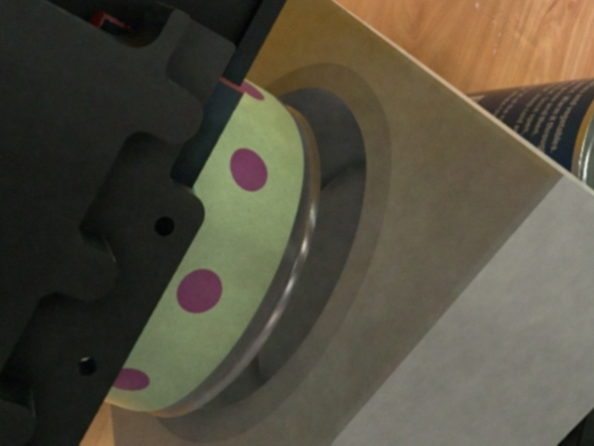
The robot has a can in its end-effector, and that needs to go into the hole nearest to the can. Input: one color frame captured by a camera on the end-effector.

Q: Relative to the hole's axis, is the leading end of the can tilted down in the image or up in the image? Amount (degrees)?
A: 1° down
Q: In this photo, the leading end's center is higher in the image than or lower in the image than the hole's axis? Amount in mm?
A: 7 mm lower
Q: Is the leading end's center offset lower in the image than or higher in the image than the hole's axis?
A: Lower
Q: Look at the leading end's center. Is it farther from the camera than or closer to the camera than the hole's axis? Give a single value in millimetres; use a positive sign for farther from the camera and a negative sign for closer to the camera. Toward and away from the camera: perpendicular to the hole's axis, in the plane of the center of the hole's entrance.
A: 4
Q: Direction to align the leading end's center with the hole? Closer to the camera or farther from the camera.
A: Closer
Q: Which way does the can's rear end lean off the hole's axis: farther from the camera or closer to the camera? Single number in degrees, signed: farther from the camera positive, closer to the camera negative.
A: 0
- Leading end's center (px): (212, 250)
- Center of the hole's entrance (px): (244, 237)
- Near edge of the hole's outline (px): (341, 277)
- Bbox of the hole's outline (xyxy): [152, 88, 366, 409]
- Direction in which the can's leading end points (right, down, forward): [0.78, 0.44, 0.44]
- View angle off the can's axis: 63°
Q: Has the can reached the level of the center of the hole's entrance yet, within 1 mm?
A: No
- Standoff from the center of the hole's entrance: 5 mm
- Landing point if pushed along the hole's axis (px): (228, 257)
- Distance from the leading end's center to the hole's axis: 8 mm
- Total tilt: 1°
